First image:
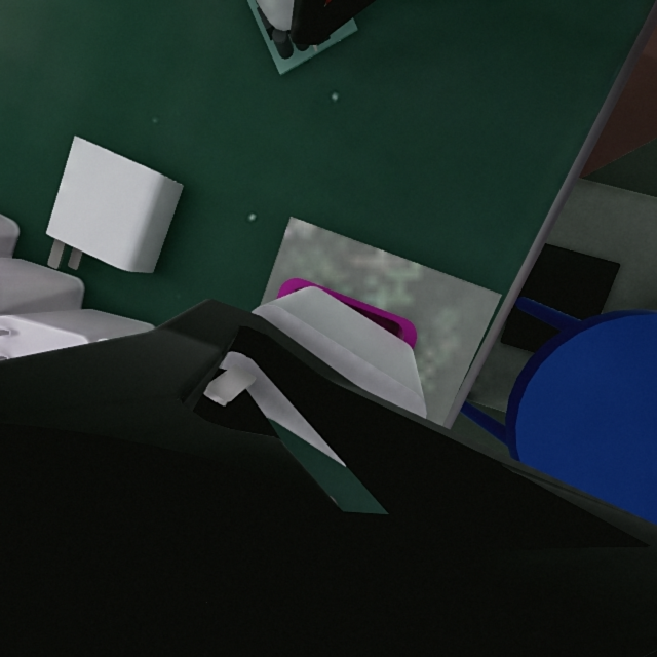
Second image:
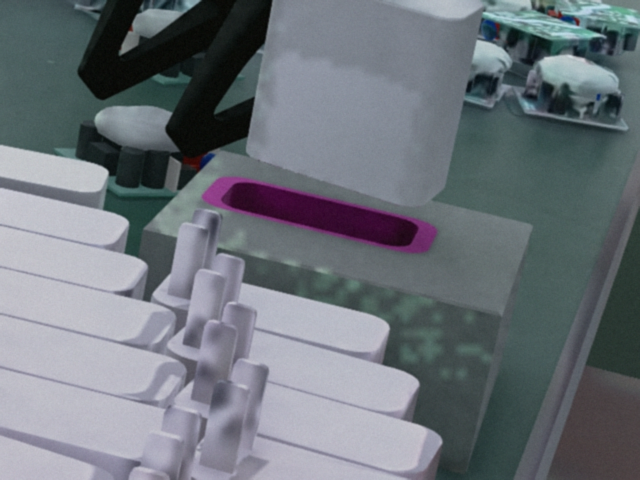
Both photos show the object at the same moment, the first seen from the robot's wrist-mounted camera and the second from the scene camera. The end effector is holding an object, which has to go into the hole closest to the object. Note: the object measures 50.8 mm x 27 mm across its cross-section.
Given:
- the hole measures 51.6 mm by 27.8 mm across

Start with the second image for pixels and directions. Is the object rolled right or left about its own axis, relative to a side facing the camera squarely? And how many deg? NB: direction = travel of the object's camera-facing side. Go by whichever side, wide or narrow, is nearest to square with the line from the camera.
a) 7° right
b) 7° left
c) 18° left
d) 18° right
c

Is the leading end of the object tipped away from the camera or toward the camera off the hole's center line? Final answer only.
away

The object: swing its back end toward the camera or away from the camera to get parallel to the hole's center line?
away

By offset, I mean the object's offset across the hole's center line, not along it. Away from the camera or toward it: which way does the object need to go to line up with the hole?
away

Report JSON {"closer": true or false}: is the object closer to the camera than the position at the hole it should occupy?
{"closer": true}

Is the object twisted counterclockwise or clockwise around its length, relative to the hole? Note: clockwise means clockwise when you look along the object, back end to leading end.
clockwise

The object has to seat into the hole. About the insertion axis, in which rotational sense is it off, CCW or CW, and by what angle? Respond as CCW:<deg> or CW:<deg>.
CW:11
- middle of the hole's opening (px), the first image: (339, 335)
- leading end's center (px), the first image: (344, 344)
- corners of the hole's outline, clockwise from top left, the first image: (294, 282), (409, 327), (383, 387), (272, 342)
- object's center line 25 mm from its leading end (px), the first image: (335, 363)
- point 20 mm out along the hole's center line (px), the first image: (333, 342)
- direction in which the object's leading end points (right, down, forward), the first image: [0.16, -0.20, 0.97]
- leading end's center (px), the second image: (345, 169)
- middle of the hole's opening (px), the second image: (320, 213)
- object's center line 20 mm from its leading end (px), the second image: (359, 98)
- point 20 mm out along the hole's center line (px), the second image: (335, 142)
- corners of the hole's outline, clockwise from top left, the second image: (238, 178), (422, 223), (407, 250), (215, 204)
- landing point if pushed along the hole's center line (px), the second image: (335, 217)
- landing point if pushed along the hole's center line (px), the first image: (347, 339)

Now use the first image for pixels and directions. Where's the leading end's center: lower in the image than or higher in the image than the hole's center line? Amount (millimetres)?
lower, 2 mm

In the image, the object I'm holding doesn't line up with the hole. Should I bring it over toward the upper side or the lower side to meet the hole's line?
upper
